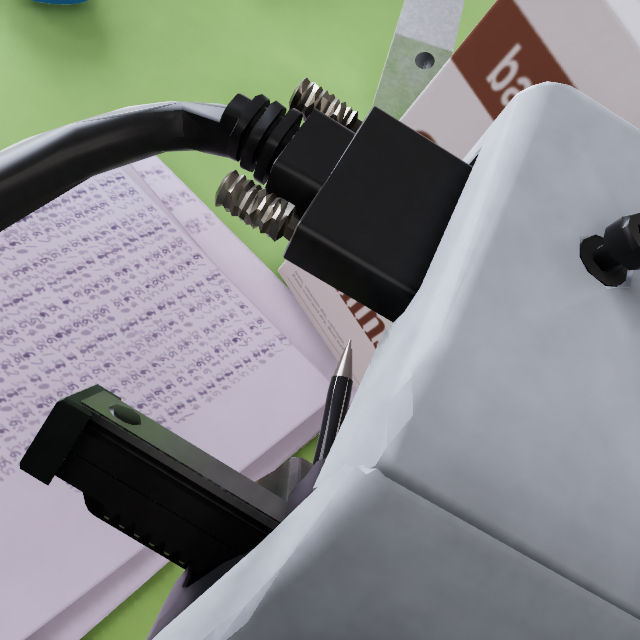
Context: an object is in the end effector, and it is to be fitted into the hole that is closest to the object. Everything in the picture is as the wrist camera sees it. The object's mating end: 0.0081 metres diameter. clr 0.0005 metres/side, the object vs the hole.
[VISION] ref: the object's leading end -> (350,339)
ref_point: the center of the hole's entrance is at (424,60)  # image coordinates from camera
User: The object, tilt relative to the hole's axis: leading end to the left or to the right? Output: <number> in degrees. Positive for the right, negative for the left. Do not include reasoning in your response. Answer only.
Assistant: -2
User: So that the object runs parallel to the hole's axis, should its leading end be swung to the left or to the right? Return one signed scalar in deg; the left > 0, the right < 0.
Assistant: -2
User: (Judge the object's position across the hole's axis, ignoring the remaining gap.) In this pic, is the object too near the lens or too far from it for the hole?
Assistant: Too far
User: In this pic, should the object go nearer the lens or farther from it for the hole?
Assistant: Nearer
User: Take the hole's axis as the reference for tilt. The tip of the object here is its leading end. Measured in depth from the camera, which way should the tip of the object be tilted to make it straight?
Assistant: Toward the camera
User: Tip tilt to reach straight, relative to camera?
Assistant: 3° toward the camera.
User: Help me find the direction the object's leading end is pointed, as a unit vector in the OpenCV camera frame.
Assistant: [0.21, -0.87, 0.45]
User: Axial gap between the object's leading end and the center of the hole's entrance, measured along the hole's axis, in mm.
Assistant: 146 mm
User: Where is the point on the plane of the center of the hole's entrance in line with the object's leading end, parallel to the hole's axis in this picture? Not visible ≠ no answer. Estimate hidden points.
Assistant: (420,63)
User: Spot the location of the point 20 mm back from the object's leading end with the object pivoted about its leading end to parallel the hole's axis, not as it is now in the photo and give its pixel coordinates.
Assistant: (337,391)
